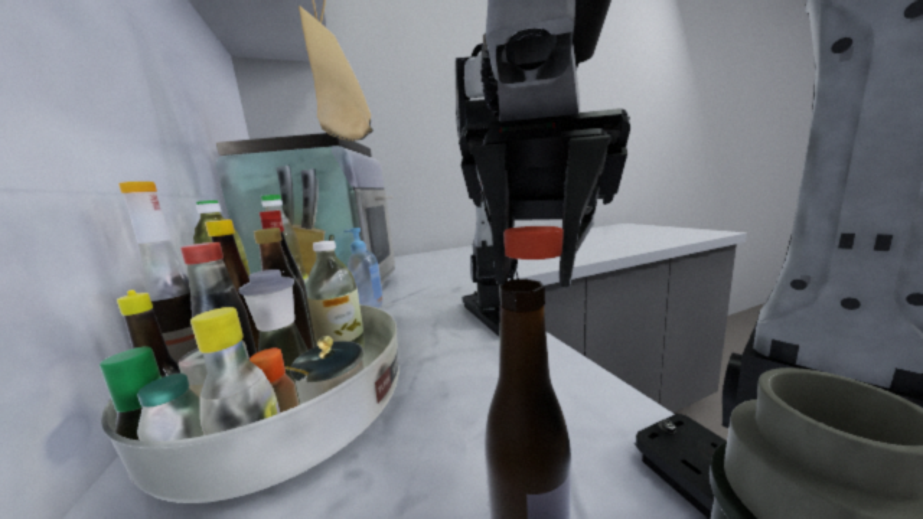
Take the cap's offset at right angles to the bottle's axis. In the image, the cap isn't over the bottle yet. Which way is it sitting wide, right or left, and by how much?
Right, 7 mm
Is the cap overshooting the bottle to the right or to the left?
right
